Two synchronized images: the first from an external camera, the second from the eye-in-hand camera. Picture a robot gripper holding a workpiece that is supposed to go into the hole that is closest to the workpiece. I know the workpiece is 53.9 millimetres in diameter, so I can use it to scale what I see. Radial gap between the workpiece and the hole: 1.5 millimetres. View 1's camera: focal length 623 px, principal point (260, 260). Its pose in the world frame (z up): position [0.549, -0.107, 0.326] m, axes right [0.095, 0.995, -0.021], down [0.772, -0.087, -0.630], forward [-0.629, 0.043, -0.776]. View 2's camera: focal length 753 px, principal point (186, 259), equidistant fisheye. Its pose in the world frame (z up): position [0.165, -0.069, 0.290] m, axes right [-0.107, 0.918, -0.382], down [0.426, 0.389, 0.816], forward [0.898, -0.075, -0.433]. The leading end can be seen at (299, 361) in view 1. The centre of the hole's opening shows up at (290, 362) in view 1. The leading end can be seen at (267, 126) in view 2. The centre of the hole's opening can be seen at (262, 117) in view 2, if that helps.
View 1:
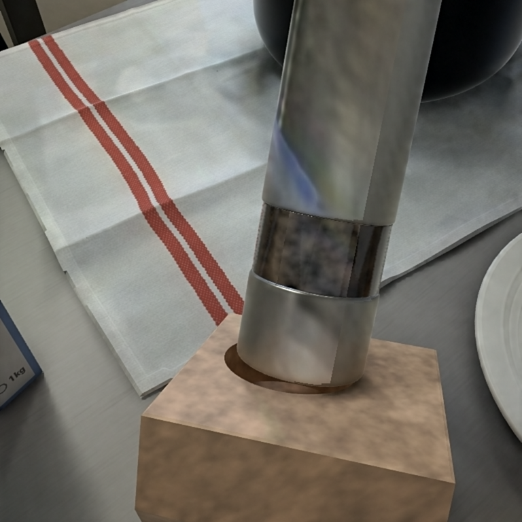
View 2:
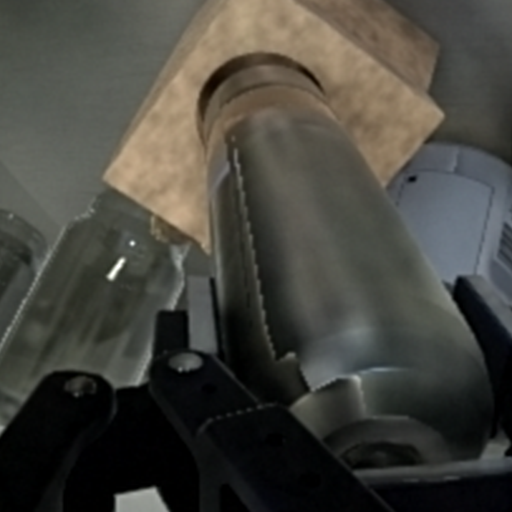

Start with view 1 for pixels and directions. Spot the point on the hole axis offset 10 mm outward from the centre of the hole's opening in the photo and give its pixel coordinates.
(293, 341)
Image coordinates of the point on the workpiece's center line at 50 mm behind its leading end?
(321, 245)
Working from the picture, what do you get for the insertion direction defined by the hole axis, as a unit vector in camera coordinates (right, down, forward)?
[-0.11, 0.96, 0.25]
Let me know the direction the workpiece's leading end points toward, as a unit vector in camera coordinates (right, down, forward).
[-0.16, 0.97, 0.19]
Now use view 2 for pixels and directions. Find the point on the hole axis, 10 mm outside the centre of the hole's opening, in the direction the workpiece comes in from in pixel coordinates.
(262, 124)
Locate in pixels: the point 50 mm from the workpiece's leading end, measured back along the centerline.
(280, 165)
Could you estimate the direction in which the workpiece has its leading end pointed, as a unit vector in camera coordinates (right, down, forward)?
[0.00, -0.45, 0.89]
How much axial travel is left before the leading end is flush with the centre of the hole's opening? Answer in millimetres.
2.1 mm
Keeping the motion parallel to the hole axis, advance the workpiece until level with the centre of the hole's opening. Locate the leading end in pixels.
(267, 124)
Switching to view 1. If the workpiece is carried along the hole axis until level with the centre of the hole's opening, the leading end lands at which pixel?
(298, 365)
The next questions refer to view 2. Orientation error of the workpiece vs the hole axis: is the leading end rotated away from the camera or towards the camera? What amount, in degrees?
away, 1.5°
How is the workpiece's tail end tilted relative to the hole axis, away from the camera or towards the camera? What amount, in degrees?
towards, 1.5°
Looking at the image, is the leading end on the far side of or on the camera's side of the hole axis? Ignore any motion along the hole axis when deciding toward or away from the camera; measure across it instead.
far side
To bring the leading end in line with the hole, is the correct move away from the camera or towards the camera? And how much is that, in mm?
towards, 3.4 mm
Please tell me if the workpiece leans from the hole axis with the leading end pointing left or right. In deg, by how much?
left, 4.4°
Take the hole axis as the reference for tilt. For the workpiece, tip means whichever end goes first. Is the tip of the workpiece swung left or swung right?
It's swung left.
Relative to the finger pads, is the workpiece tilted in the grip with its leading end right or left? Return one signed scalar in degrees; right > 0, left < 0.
1.2
